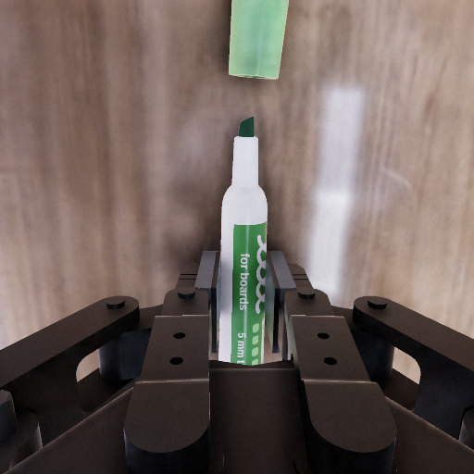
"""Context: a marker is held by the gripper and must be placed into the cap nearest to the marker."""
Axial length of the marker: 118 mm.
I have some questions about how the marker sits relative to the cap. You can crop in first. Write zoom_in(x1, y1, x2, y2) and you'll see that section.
zoom_in(190, 20, 400, 230)
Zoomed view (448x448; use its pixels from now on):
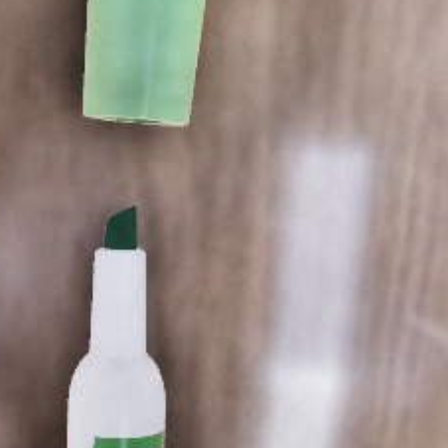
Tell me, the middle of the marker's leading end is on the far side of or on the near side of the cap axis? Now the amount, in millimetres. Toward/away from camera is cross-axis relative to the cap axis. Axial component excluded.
Unclear from this view: somewhere between 14.0 mm to the near side and 9.0 mm to the far side. I'd look again from closer, or from another side.
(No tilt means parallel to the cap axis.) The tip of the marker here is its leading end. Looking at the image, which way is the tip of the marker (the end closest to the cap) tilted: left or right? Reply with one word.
left
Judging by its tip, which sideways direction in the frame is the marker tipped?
Left
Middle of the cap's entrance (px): (135, 120)
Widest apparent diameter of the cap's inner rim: 65 px
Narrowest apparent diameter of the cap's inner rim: 3 px
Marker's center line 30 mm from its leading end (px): (121, 395)
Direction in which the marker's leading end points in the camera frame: [0.02, -0.95, -0.30]
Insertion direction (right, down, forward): [0.09, -0.95, -0.31]
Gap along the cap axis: 12.2 mm
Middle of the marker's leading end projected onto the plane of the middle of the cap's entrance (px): (134, 121)
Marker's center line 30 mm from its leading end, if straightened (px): (109, 394)
